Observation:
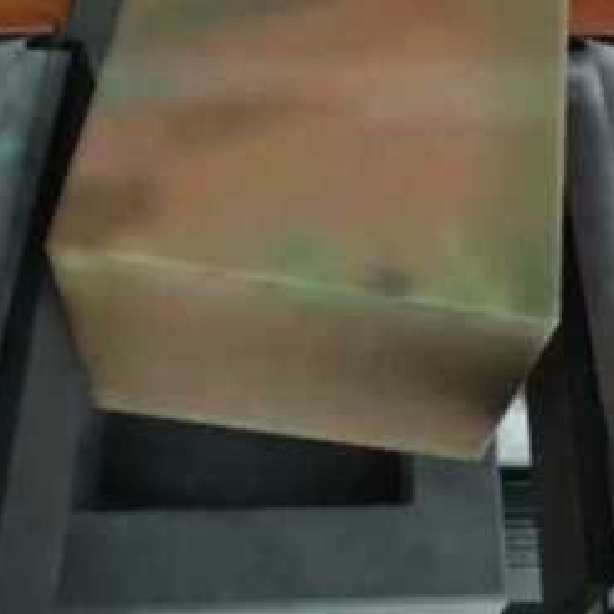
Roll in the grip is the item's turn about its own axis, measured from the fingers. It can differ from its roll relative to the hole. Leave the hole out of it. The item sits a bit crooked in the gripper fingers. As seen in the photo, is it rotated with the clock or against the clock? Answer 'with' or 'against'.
with

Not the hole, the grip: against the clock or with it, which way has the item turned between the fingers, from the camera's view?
with

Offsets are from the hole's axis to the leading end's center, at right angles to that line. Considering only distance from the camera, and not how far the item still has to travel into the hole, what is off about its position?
It is too close to the camera

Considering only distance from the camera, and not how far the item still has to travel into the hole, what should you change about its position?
Move it farther from the camera

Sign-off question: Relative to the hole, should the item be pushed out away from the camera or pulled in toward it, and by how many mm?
Out away from the camera, 2.6 mm

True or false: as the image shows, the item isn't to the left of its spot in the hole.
True

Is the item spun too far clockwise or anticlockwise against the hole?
clockwise

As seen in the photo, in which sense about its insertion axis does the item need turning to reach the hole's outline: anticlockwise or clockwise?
anticlockwise

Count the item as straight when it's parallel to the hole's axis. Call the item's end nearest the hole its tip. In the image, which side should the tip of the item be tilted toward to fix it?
Right

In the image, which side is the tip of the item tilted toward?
Left

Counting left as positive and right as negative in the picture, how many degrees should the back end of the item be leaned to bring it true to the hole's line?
2°
